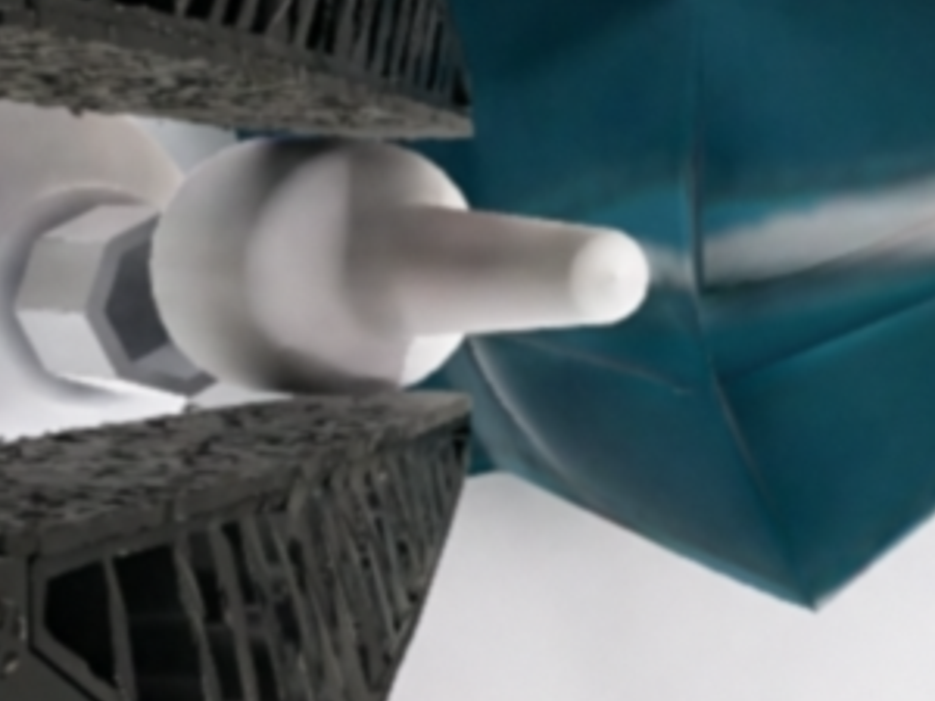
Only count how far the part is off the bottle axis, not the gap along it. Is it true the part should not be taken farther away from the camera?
Yes
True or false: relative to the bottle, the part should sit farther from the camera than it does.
False
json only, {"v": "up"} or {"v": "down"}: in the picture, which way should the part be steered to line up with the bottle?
{"v": "down"}
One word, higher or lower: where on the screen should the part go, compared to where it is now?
lower
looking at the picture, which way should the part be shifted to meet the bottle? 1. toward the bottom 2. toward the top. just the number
1
